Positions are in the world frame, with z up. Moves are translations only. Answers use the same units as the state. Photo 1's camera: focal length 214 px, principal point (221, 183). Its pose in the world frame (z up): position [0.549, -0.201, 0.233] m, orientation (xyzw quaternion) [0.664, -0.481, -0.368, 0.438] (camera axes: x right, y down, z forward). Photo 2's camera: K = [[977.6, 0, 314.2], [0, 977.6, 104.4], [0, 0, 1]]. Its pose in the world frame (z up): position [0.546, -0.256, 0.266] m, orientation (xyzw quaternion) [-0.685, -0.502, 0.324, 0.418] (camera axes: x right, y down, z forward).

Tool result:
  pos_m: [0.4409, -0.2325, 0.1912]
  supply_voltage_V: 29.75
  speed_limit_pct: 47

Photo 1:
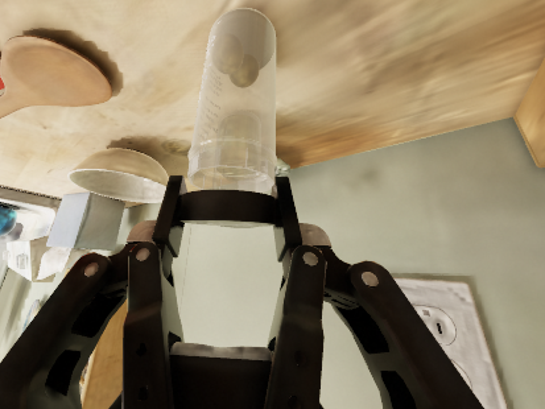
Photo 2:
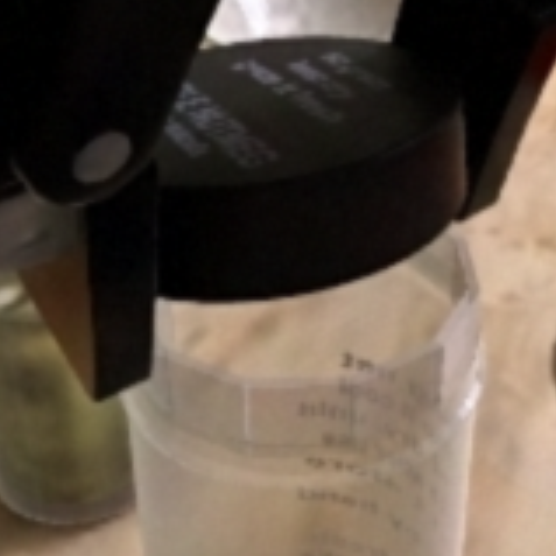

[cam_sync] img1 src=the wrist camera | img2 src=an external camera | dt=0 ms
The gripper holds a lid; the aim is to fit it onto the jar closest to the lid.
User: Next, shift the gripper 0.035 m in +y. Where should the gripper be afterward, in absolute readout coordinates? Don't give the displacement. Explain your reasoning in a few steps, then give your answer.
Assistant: Now at [0.4409, -0.2325, 0.1912]
Move by [0.0000, 0.0350, 0.0000]
x: 0.4409 + 0.0000 = 0.4409
y: -0.2325 + 0.0350 = -0.1975
z: 0.1912 + 0.0000 = 0.1912
Final answer: [0.4409, -0.1975, 0.1912]

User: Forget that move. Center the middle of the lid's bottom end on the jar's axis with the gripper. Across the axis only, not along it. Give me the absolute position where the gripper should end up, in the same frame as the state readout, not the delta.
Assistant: [0.4490, -0.2306, 0.1912]
